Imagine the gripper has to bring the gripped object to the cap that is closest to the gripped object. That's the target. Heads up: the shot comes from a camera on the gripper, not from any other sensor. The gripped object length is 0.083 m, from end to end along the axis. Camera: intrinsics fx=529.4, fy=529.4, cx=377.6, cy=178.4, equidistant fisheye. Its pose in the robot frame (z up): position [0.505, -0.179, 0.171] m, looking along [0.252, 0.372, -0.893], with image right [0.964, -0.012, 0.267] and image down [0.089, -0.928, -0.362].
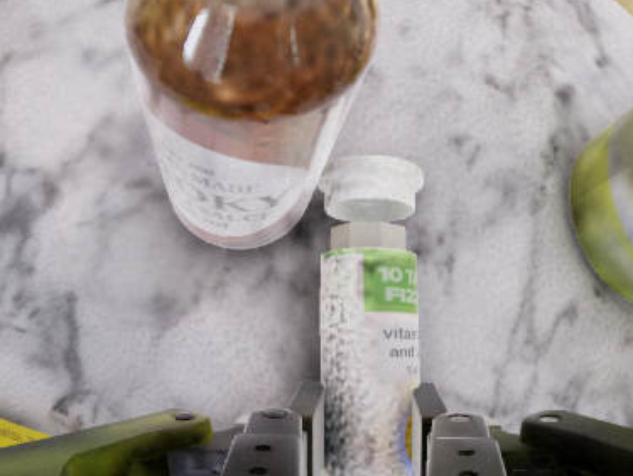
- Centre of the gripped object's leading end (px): (369, 230)
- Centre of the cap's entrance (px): (370, 211)
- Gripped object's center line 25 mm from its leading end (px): (369, 312)
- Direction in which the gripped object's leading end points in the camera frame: [-0.01, -0.94, 0.33]
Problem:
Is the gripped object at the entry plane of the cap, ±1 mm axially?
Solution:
No
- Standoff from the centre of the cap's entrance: 7.0 mm
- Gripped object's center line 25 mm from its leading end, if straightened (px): (369, 311)
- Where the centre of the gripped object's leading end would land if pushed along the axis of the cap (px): (369, 208)
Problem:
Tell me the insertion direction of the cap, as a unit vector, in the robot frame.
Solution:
[0.00, 1.00, 0.03]
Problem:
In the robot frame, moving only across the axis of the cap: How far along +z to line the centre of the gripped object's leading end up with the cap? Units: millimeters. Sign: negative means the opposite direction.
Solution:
-2.4
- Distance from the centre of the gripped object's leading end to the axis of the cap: 2.6 mm
